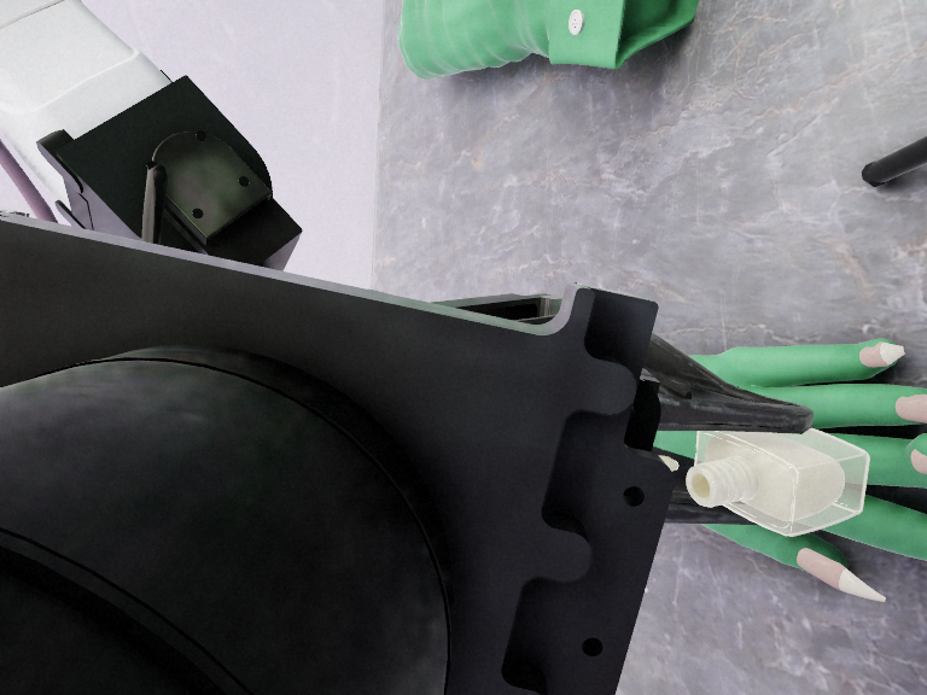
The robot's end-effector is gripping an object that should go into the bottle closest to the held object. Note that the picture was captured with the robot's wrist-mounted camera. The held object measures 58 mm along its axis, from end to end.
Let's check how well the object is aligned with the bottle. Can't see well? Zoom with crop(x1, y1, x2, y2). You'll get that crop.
crop(620, 400, 750, 530)
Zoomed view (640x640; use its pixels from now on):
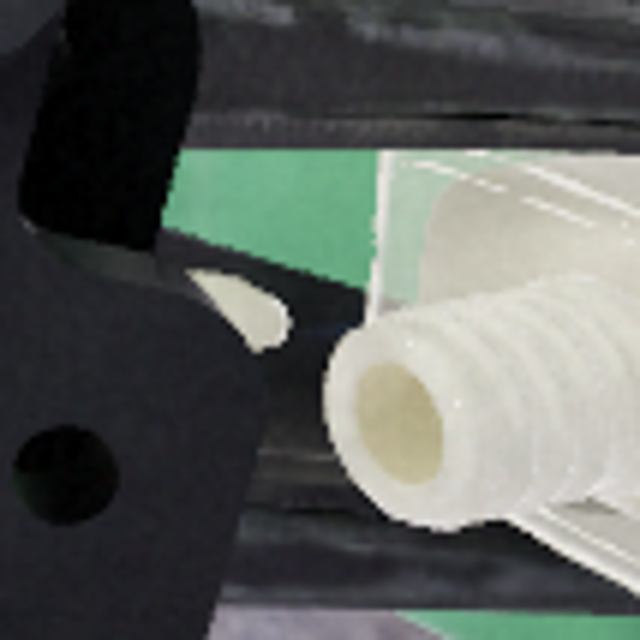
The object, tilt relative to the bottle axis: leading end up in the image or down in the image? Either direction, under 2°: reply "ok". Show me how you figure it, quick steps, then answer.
Leading end at (277, 320)
10 mm back along its center line: (121, 299)
If it were straight, that would be at (130, 342)
The difference has a component of 44.4 px up in the image
At about 19.16 px/mm, that's 44.4 / 19.16 = 2.3 mm
Its rear end leans asin(2.3 / 10) = 13° that way, so its leading end points down in the image
=> down
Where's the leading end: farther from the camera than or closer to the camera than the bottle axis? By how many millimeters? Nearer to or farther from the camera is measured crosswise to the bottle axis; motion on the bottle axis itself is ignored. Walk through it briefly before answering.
Leading end at (277, 320), bottle at (394, 424)
Gap along the axis ≈ 3.4 mm
Pushed straight in, it lands at (325, 313)
Its miss has a component of 42.6 px farther from the camera
Scale that way ≈ 12.75 px/mm
Offset = 42.6 / 12.75 = 3.3 mm
=> farther, 3.3 mm
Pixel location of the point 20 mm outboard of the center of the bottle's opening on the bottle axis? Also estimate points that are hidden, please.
(94, 474)
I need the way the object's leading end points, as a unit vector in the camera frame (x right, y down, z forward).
[0.93, 0.17, 0.32]
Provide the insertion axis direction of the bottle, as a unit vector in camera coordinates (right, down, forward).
[0.91, -0.05, 0.42]
